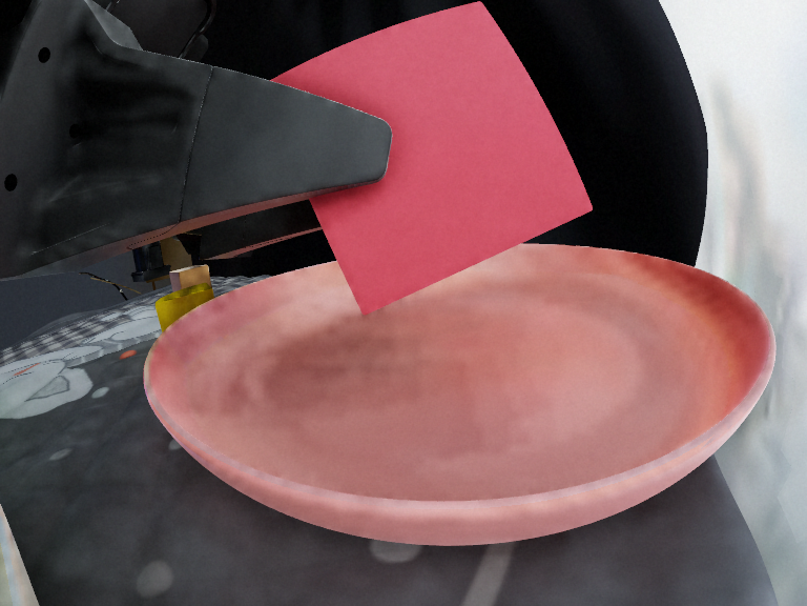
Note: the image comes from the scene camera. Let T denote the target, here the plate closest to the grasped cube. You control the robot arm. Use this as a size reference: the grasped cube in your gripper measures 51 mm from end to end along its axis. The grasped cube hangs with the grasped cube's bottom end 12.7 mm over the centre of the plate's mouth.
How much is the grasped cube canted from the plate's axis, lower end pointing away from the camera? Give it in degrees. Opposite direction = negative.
-4
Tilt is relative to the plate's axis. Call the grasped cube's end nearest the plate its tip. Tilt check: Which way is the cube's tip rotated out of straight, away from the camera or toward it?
The tip is rotated 4° toward the camera.
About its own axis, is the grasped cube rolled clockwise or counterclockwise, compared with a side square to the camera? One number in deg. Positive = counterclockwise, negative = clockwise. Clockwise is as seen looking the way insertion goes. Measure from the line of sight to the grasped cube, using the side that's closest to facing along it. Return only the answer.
9
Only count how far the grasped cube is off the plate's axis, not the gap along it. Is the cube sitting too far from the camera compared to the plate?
No
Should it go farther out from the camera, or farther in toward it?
Farther out from the camera, 33 mm.
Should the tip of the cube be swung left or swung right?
It should be swung left.
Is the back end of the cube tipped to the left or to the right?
left
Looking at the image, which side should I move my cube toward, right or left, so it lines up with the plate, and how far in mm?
Left, 3 mm
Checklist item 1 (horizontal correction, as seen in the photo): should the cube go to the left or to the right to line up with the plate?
Left
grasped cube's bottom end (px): (464, 257)
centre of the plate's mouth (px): (455, 279)
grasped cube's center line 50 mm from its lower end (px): (380, 86)
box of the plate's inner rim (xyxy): [149, 244, 769, 499]
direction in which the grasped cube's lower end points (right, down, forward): [0.42, 0.90, 0.13]
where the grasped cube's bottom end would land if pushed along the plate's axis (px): (467, 306)
